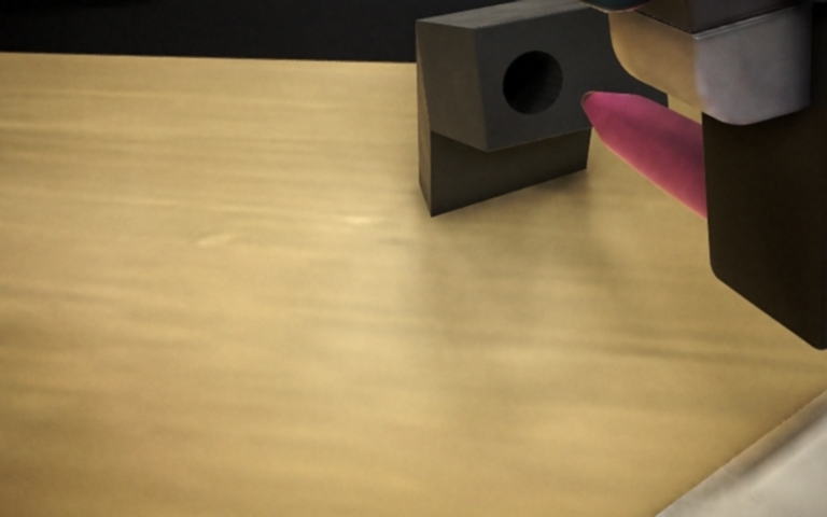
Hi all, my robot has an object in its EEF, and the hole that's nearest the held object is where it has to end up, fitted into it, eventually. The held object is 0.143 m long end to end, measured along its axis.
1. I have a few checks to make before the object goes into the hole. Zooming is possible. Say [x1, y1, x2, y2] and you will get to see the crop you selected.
[430, 0, 740, 310]
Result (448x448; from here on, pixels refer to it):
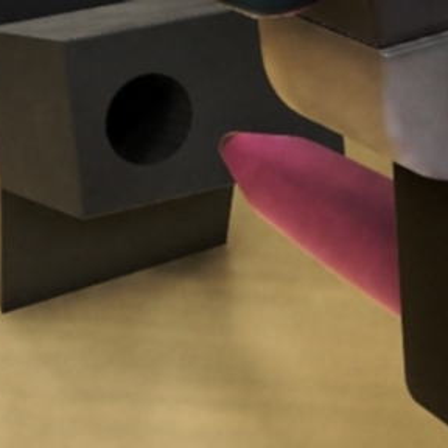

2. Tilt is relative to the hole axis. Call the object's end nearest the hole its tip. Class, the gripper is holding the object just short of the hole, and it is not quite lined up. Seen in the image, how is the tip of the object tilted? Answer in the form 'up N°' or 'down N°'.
up 10°

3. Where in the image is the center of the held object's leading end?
(228, 143)

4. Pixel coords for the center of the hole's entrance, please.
(149, 119)

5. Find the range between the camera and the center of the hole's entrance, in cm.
19.8 cm

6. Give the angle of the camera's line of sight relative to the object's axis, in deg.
32°

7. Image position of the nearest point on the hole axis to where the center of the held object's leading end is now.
(231, 138)

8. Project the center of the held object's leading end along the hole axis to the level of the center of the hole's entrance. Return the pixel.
(147, 123)

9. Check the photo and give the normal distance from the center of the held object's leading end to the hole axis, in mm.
1 mm
